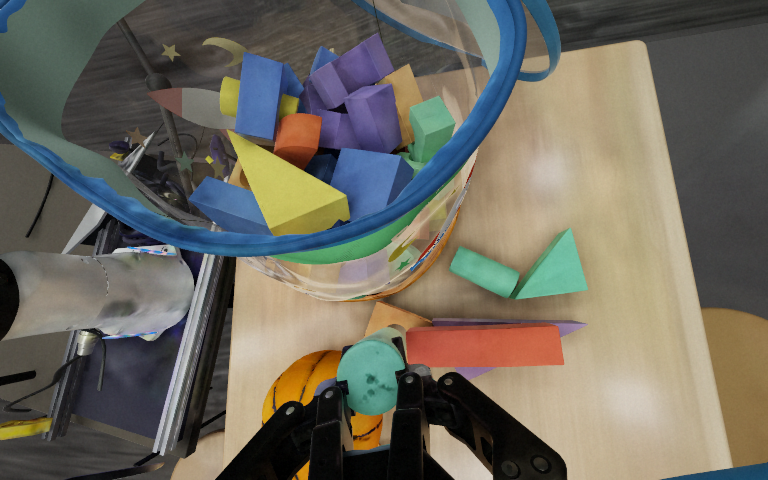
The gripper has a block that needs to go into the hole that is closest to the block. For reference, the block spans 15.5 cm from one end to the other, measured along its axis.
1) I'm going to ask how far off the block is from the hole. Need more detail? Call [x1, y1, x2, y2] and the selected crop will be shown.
[330, 250, 460, 380]
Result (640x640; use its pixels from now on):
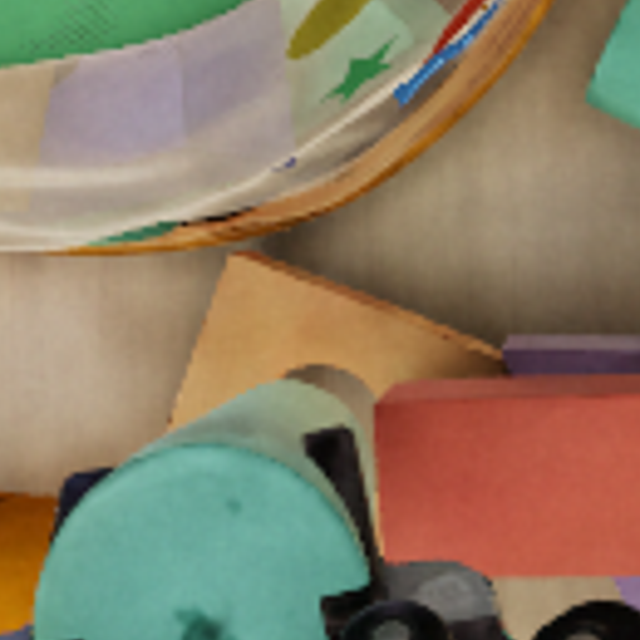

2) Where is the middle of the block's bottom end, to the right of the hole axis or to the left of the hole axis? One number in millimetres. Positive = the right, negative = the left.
+3.7

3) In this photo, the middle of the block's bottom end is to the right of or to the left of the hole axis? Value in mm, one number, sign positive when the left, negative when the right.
-3.7

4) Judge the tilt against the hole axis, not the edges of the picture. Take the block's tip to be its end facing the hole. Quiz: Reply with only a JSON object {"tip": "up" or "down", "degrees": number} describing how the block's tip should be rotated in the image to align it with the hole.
{"tip": "up", "degrees": 4.7}

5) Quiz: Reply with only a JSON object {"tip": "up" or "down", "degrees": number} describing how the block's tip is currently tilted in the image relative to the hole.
{"tip": "down", "degrees": 4.7}

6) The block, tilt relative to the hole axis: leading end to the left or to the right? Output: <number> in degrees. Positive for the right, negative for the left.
-7.3

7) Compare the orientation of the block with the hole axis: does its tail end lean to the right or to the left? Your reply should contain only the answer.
Right

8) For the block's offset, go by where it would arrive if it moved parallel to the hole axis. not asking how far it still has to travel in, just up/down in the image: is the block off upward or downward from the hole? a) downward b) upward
b

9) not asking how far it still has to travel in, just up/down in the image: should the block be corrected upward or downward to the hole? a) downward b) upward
a
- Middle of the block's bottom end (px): (286, 470)
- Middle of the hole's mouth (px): (318, 443)
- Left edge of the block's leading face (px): (200, 468)
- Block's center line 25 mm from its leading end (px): (278, 483)
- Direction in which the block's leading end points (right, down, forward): [0.08, 0.25, 0.96]
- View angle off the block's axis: 6.7 deg
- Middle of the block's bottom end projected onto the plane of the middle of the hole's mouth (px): (332, 426)
